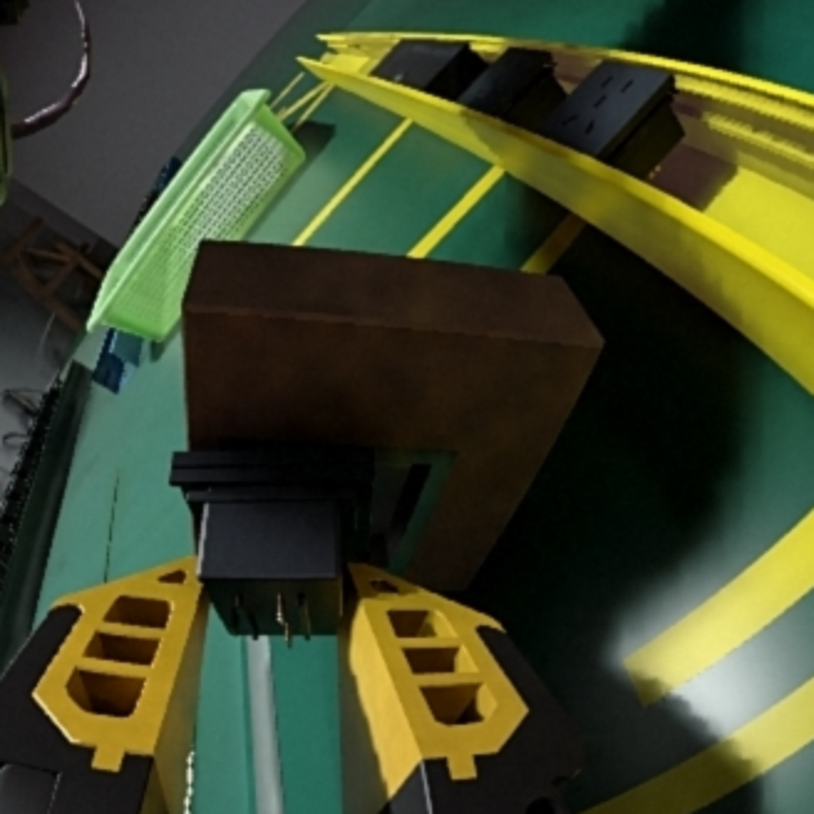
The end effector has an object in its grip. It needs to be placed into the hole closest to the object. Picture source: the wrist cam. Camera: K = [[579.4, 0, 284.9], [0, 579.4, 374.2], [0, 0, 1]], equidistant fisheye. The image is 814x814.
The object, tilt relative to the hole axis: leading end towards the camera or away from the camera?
Towards
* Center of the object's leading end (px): (281, 502)
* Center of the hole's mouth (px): (325, 519)
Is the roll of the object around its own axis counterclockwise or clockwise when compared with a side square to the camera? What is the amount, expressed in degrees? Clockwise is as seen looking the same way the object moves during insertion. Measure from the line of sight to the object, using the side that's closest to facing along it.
6.6° counterclockwise
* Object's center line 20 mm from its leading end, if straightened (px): (279, 574)
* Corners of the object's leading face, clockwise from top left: (171, 450), (374, 444), (368, 541), (211, 543)
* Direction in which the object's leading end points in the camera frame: [0.03, -0.73, 0.68]
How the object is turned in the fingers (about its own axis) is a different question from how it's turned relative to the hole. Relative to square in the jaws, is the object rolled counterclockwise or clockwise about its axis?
Counterclockwise
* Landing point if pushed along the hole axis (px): (281, 489)
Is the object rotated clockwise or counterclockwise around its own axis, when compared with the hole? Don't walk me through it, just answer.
Counterclockwise
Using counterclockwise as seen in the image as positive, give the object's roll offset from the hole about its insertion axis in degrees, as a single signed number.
9.8
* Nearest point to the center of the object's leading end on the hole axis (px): (325, 531)
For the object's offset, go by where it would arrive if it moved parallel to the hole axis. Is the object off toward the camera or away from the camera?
toward the camera
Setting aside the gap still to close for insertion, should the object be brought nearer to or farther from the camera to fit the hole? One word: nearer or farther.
farther
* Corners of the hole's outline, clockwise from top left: (240, 453), (432, 464), (389, 567), (236, 561)
